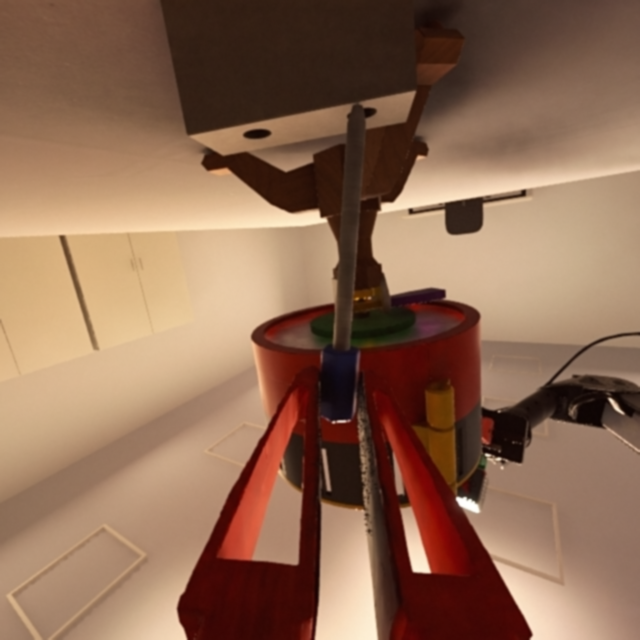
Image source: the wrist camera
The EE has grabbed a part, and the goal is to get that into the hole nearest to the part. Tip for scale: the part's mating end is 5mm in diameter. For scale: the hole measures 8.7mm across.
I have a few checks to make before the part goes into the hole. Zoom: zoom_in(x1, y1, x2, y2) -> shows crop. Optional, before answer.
zoom_in(280, 80, 450, 250)
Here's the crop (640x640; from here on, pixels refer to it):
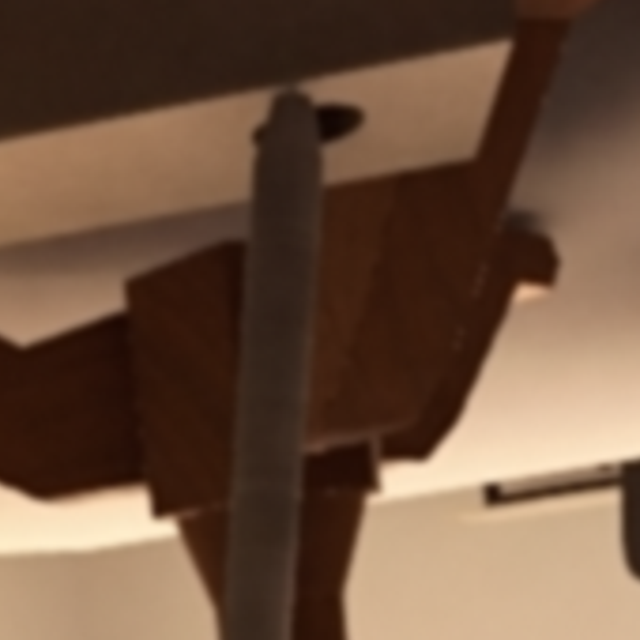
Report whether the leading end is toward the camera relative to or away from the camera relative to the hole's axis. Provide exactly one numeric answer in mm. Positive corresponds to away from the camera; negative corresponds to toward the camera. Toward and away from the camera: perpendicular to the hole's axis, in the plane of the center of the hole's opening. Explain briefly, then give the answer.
Leading end at (292, 100), hole at (307, 128)
Gap along the axis ≈ 1.2 mm
Pushed straight in, it lands at (290, 81)
Its miss has a component of 49.3 px toward the camera
Scale that way ≈ 5.3 px/mm
Offset = 49.3 / 5.3 = 9.3 mm
Answer: -9.3
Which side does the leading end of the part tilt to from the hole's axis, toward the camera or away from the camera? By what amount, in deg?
3 degrees away
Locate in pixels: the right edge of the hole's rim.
(365, 116)
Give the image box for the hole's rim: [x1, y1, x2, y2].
[250, 103, 365, 151]
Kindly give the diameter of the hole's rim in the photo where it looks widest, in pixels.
117
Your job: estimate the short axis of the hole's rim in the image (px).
42
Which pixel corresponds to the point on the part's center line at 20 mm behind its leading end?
(271, 406)
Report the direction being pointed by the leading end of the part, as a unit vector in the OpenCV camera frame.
[0.05, -0.98, -0.21]
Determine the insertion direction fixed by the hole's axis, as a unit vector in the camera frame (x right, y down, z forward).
[-0.12, -0.97, -0.23]
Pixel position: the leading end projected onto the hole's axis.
(309, 145)
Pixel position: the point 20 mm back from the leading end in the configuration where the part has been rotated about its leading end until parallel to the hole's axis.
(318, 406)
